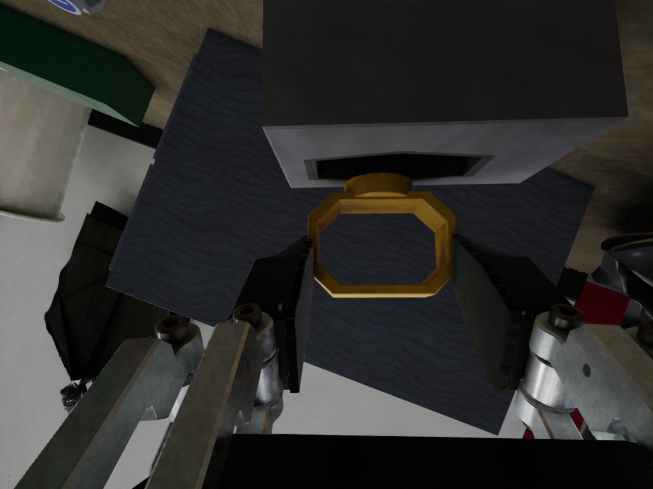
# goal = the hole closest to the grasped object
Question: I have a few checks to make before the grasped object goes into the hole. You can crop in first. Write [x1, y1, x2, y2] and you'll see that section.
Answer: [220, 30, 570, 380]
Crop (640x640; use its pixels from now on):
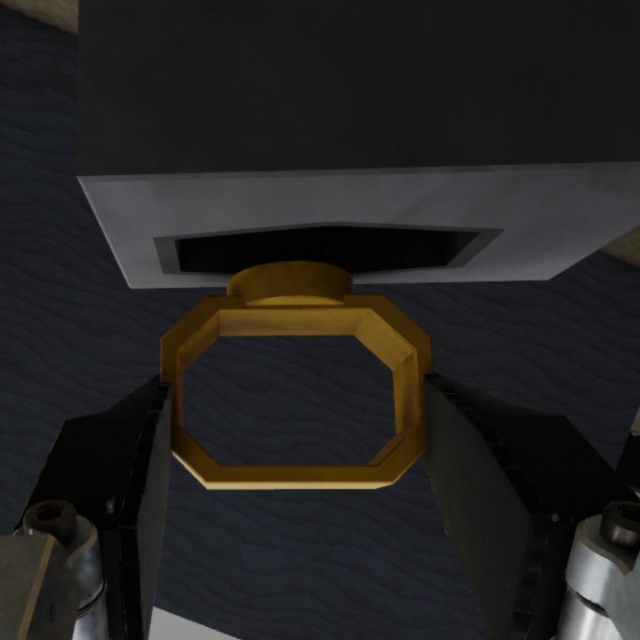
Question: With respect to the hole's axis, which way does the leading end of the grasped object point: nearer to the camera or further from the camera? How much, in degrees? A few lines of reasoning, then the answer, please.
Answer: If it were straight, the grasped object would be seen about 74° from end-on
It's seen about 70° from end-on
Its back end leans 74 - 70 = 4° nearer to the camera, so its leading end points further from the camera
Answer: 4° further
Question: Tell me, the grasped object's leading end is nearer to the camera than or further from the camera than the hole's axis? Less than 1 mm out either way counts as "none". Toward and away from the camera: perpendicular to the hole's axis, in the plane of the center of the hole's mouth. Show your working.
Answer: Leading end at (289, 283), hole at (318, 253)
Gap along the axis ≈ 3.2 mm
Pushed straight in, it lands at (288, 267)
Its miss has a component of 12.0 px further from the camera
Scale that way ≈ 1.65 px/mm
Offset = 12.0 / 1.65 = 7.3 mm
Answer: Further
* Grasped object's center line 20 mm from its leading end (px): (291, 384)
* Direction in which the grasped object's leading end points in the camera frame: [0.00, -0.98, 0.20]
